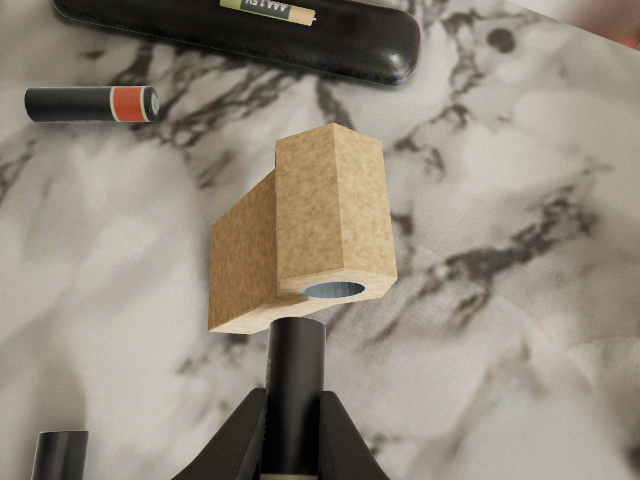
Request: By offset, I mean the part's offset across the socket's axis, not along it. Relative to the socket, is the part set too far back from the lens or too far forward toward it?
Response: Too far back from the lens, 2 mm.

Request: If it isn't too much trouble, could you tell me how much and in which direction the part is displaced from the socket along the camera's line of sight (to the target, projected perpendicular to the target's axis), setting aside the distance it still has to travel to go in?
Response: 2 mm away from the camera

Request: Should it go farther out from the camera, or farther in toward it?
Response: Farther in toward the camera, 2 mm.

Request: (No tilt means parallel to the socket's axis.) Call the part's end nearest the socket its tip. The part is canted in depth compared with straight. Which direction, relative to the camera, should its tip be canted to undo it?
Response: Toward the camera

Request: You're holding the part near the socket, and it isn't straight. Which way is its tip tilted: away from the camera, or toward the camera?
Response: away

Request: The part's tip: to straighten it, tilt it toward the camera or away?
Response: Toward, by 6°.

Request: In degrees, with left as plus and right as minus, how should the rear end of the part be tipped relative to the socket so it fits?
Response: -5°

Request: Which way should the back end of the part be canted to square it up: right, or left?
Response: It should be canted right.

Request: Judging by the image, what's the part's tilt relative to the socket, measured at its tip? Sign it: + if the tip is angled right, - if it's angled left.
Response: 5°

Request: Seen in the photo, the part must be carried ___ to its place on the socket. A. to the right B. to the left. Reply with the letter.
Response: A
